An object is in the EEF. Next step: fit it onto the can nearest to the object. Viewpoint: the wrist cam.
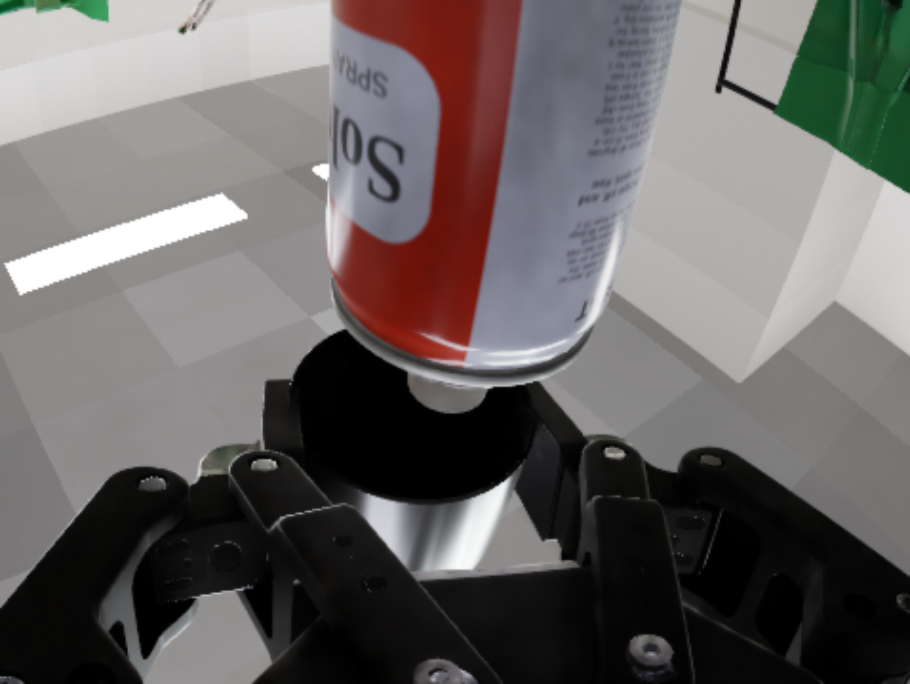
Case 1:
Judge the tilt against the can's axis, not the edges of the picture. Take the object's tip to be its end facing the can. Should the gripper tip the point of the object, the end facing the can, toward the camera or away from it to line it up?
Away from it
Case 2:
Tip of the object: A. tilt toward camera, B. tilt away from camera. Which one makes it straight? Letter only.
B
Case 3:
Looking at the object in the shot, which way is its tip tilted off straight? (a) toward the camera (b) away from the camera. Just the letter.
a
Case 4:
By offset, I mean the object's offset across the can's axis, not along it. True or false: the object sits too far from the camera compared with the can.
False
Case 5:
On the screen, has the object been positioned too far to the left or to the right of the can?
It has been positioned too far to the left.
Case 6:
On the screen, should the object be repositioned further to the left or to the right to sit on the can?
It should be repositioned further to the right.
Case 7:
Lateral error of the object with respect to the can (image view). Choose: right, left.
Left
